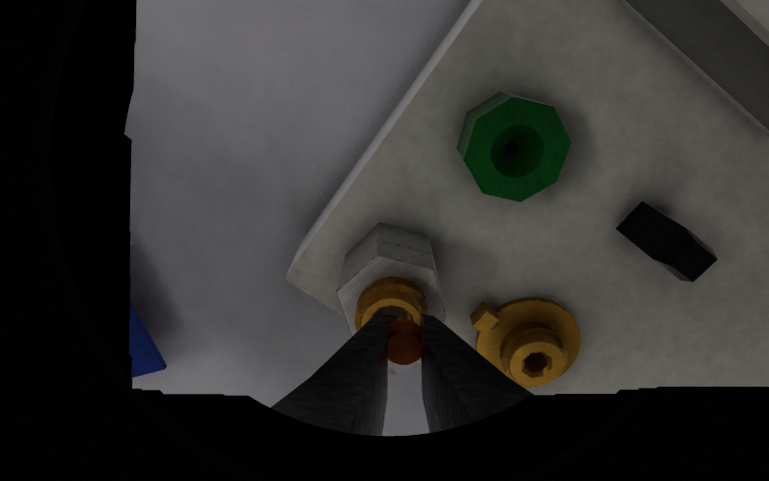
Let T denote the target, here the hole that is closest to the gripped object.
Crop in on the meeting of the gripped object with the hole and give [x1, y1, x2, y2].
[340, 230, 460, 350]
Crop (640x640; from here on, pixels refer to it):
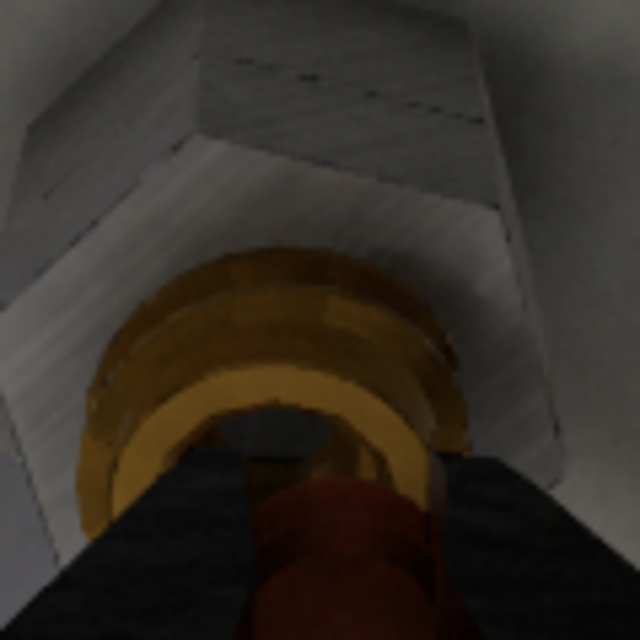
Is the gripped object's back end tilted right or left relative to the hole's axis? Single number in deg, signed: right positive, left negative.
+1
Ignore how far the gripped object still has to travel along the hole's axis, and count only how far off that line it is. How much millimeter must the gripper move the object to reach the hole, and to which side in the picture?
3.5 mm to the left
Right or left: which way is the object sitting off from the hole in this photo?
right
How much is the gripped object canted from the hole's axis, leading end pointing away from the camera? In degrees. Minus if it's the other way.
+1
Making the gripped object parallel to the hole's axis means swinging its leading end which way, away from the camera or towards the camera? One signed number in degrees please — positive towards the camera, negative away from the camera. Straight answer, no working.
+1
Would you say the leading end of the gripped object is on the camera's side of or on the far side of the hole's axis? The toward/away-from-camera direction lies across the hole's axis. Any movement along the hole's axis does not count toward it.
Camera's side
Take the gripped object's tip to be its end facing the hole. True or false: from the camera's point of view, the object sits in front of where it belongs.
True
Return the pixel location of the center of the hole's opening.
(275, 512)
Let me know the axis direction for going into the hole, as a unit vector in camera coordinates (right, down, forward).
[0.02, -0.37, 0.93]
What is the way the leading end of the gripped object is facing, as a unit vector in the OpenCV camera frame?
[0.01, -0.35, 0.94]
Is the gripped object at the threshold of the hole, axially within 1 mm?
No
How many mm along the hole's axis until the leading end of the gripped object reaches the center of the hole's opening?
14.5 mm
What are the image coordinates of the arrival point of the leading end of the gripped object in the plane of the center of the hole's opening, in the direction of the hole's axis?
(333, 427)
